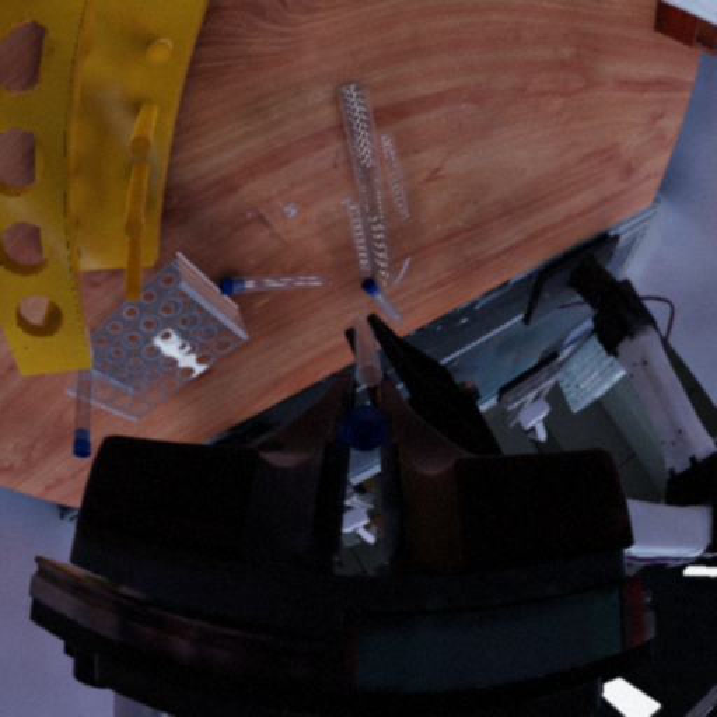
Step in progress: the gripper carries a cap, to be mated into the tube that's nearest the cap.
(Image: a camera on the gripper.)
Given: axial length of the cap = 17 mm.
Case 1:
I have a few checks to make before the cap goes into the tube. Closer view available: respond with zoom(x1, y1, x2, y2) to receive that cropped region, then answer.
zoom(290, 320, 440, 470)
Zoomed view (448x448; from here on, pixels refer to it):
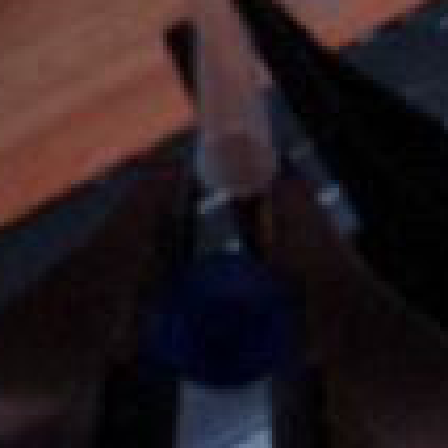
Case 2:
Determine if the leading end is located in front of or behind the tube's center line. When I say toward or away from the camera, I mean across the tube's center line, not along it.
Behind
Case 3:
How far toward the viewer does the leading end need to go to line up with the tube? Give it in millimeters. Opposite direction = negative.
2.0
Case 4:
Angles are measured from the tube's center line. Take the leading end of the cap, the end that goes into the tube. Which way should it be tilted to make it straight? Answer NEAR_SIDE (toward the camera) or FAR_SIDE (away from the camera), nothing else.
NEAR_SIDE
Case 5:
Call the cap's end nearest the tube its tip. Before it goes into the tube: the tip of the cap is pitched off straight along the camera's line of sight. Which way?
Away from the lens
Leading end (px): (225, 283)
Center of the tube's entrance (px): (236, 162)
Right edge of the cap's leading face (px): (268, 280)
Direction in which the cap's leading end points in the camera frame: [0.04, -0.26, 0.96]
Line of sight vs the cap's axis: 24°
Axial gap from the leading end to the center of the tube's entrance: 28.8 mm
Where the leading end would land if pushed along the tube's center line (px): (217, 175)
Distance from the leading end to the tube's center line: 3.7 mm
